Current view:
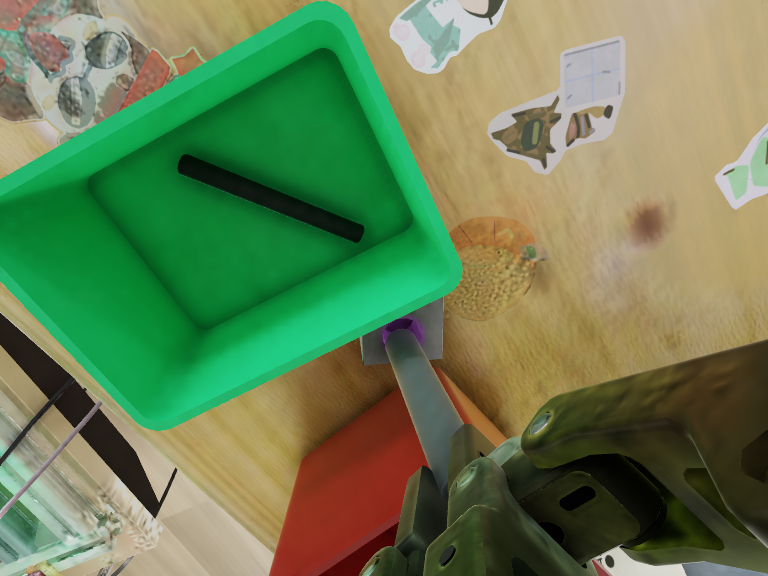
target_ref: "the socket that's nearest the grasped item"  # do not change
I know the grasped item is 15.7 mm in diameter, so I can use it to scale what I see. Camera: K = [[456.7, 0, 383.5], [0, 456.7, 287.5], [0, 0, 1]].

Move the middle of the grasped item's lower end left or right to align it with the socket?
Right
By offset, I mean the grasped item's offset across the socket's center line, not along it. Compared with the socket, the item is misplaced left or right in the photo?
Left
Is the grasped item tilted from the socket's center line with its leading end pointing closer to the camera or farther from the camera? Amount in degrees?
Farther, 6 degrees
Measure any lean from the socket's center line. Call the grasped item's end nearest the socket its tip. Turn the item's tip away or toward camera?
toward
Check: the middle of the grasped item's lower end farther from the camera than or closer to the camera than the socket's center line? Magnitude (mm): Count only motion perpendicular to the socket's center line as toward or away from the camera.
Farther, 2.1 mm
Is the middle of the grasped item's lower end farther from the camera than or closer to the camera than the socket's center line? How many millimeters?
Farther, 2.1 mm
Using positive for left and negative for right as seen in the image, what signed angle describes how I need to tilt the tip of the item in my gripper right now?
-4°
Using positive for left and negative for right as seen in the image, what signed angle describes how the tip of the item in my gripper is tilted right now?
4°
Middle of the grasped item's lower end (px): x=400, y=342
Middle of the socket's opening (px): x=402, y=336
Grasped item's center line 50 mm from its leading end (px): x=423, y=392
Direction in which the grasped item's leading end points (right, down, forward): [-0.15, -0.28, 0.95]
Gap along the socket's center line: 1.6 mm
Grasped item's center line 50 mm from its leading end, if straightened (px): x=418, y=405
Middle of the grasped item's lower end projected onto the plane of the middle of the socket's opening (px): x=399, y=340
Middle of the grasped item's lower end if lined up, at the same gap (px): x=403, y=337
